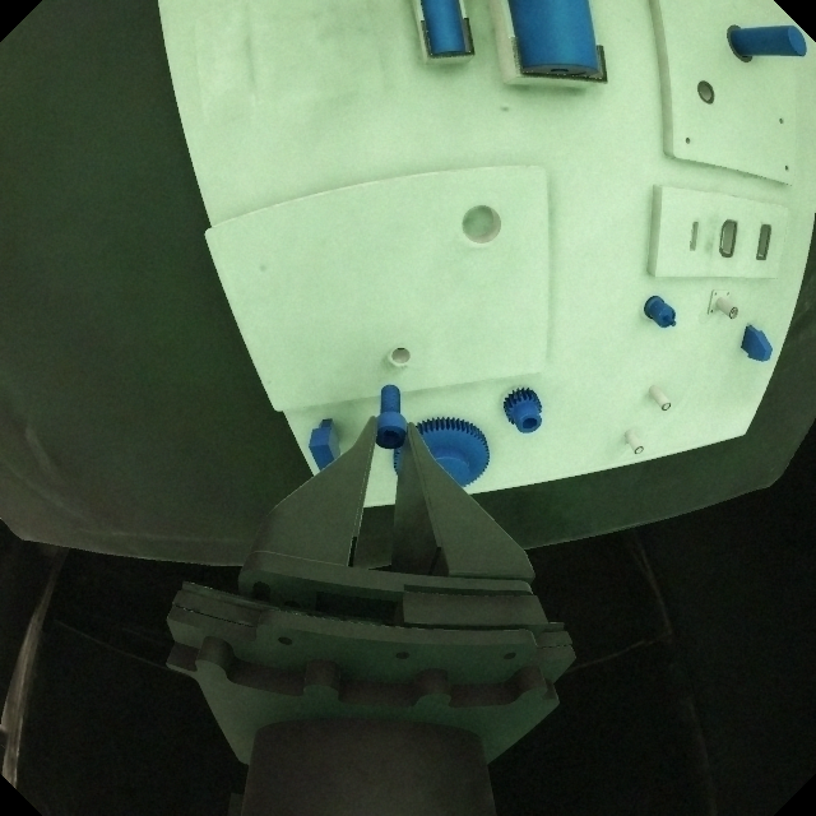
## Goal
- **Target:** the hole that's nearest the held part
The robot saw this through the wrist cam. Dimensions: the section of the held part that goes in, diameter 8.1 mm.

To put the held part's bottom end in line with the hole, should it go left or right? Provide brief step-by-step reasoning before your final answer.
Leading end at (390, 392), hole at (401, 355)
Gap along the axis ≈ 30.2 mm
Pushed straight in, it lands at (390, 355)
Its miss has a component of 10.4 px left
Scale that way ≈ 2.04 px/mm
Offset = 10.4 / 2.04 = 5.1 mm
Answer: Right
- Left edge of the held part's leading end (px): (380, 392)
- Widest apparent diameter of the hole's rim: 18 px
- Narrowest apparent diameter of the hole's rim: 15 px
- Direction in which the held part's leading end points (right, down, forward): [-0.04, -0.63, 0.77]
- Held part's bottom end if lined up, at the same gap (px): (402, 392)
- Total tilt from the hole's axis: 1°
